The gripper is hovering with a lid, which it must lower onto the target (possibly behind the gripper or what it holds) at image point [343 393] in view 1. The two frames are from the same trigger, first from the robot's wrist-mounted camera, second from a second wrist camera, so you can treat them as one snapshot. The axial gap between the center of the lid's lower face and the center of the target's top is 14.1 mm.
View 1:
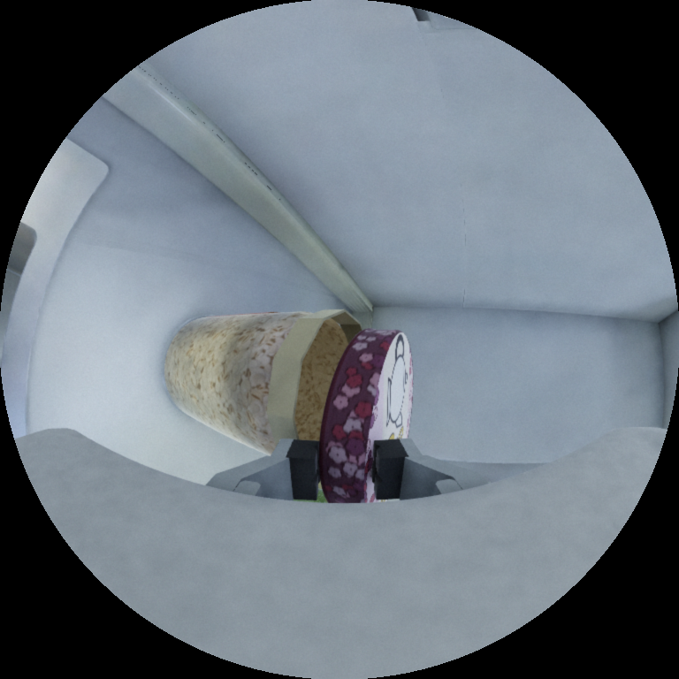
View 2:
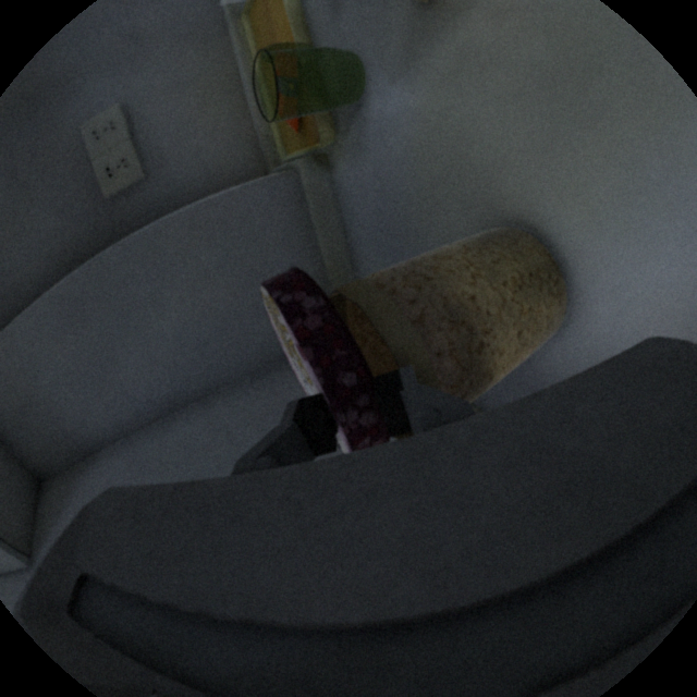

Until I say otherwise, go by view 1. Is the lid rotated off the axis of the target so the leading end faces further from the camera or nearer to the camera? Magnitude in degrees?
further, 0.7°

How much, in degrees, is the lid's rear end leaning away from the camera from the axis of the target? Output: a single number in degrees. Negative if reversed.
-0.7

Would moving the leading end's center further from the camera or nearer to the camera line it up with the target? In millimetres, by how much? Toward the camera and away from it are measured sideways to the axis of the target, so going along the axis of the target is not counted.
nearer, 5 mm
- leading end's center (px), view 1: x=365, y=421
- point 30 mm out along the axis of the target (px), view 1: x=395, y=400
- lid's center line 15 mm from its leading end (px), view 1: x=391, y=424
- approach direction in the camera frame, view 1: [-0.90, -0.03, 0.44]
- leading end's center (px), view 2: x=333, y=359
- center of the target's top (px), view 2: x=365, y=370
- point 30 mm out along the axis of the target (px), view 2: x=317, y=396
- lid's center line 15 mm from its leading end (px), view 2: x=308, y=373
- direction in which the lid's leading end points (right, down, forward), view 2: [0.86, -0.45, 0.26]
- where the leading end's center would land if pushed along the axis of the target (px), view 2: x=357, y=348
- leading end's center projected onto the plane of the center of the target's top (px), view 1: x=342, y=417
